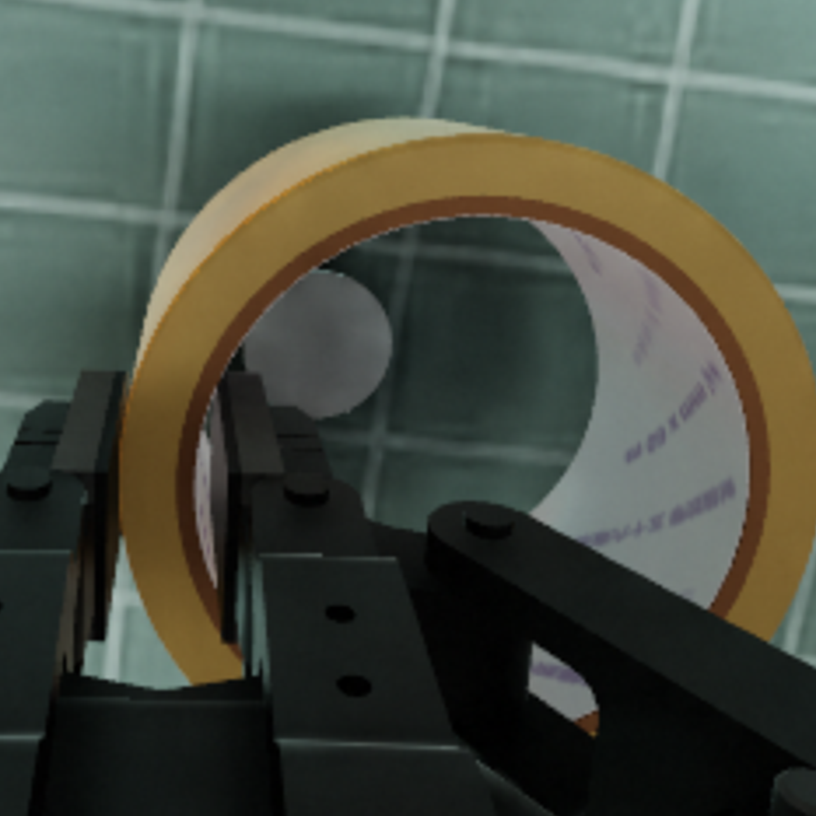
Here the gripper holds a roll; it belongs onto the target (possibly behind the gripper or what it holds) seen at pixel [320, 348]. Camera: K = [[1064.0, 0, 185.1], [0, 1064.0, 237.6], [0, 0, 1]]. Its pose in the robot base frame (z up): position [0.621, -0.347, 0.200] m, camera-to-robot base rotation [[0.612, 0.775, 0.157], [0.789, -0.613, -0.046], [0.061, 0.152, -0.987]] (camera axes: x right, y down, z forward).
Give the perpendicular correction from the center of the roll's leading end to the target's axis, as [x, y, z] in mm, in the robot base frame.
[-10.8, -8.0, 0.0]
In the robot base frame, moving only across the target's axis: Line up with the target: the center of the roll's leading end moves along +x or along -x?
-x
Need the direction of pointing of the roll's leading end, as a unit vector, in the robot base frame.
[0.04, 0.06, -1.00]
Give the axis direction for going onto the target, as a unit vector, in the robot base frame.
[0.00, 0.00, -1.00]
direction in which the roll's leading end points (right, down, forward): [0.01, -0.15, 0.99]
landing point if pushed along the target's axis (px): (387, 365)
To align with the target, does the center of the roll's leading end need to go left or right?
left
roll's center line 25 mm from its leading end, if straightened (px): (436, 419)
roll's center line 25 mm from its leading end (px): (425, 419)
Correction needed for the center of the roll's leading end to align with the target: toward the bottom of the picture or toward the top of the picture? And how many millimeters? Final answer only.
up, 3.6 mm
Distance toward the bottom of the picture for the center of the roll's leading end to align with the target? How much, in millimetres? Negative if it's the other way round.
-3.6
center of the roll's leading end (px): (396, 375)
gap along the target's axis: 6.8 mm
